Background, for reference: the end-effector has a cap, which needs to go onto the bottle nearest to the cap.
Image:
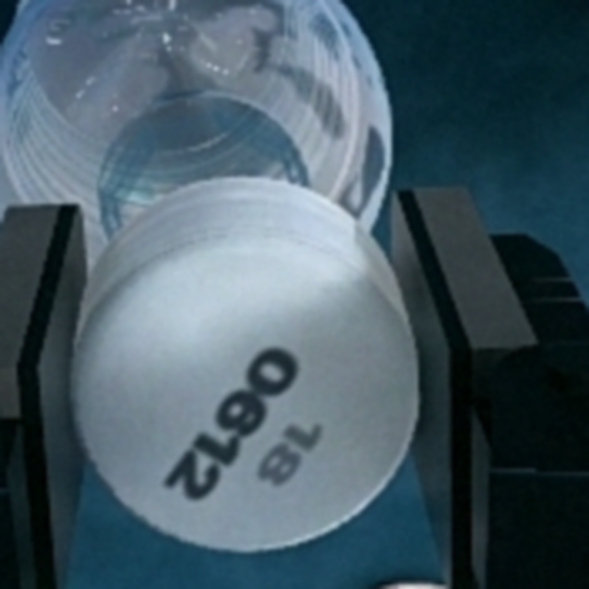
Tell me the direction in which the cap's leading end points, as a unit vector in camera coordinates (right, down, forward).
[-0.01, -0.28, 0.96]
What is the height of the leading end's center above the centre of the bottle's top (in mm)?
31
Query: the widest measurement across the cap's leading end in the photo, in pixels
320
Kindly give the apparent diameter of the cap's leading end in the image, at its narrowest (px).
291
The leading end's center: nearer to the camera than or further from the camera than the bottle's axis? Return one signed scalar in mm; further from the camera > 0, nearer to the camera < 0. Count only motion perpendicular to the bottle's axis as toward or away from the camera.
0
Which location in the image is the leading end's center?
(241, 322)
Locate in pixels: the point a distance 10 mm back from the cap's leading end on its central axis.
(243, 370)
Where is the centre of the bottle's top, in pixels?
(213, 229)
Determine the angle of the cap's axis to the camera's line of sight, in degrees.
25
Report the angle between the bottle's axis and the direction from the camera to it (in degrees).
17
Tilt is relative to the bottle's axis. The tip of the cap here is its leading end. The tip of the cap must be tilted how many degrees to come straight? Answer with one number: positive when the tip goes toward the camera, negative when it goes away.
-4°
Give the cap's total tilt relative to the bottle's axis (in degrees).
7
